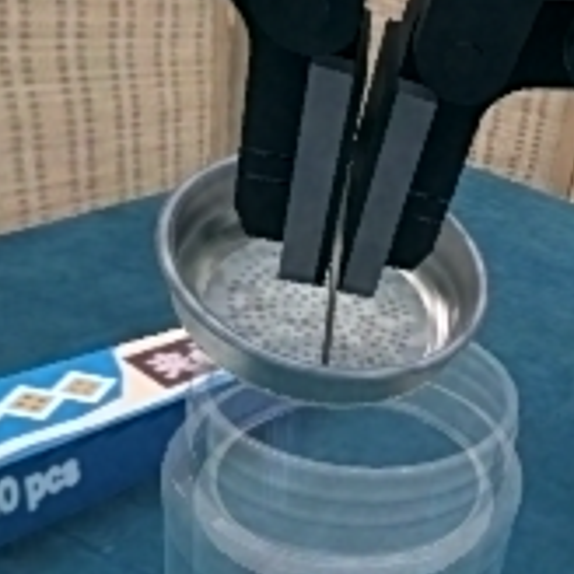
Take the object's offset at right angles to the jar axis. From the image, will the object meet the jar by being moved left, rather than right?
No
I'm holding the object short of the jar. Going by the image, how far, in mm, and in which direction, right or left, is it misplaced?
8.7 mm, left
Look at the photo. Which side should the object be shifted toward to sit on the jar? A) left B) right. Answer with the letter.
B
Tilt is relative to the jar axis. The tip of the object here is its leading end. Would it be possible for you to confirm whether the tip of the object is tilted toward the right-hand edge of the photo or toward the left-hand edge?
It is tilted toward the left-hand edge.
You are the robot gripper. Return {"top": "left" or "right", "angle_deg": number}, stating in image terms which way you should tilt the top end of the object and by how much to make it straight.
{"top": "left", "angle_deg": 7}
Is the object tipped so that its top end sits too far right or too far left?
right
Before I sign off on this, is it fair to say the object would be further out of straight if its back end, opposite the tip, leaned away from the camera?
No
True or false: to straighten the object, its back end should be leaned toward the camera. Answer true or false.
false
